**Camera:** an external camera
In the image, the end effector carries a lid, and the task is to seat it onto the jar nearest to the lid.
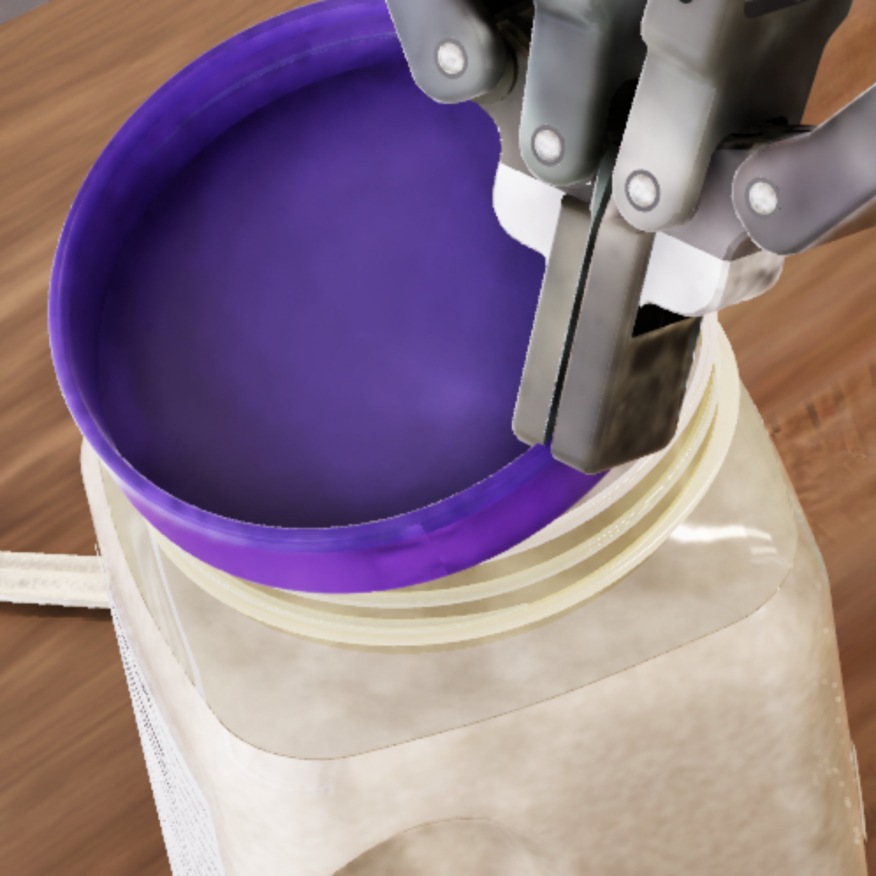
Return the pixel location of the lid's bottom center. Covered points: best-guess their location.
[387, 319]
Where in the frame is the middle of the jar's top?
[418, 345]
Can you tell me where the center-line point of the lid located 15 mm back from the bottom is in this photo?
[358, 262]
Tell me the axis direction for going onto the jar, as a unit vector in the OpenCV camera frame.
[0.14, 0.72, 0.68]
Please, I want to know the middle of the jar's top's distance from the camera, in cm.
86.0 cm
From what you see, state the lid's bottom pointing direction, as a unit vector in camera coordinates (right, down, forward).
[0.29, 0.55, 0.78]
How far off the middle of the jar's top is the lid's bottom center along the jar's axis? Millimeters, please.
13.8 mm
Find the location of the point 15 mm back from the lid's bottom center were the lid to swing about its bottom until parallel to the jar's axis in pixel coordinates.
[373, 244]
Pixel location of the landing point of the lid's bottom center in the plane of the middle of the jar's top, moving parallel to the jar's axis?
[399, 386]
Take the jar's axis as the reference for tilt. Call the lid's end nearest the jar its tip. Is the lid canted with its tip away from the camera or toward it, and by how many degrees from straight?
Tip away from the camera, 10°
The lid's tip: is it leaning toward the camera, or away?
away
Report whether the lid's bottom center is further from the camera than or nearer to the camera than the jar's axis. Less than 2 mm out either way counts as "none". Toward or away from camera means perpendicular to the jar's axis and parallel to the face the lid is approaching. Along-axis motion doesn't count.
Nearer
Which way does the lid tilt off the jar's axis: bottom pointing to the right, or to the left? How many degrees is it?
Right, 10°
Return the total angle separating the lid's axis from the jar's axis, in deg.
14°
